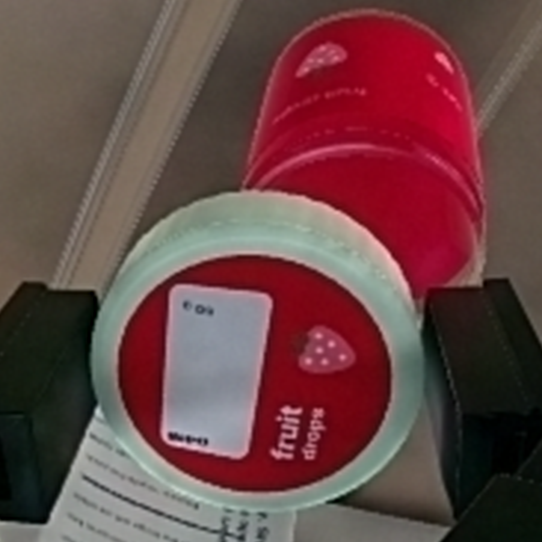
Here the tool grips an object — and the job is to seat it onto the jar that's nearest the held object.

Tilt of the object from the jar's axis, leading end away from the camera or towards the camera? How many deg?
away, 19°

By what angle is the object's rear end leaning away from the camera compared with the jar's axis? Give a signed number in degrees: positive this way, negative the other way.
-19

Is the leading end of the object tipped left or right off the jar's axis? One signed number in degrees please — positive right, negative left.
-2
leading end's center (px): [261, 336]
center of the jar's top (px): [356, 307]
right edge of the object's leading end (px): [415, 348]
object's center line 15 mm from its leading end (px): [256, 374]
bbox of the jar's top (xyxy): [230, 206, 482, 392]
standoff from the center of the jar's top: 10.9 mm
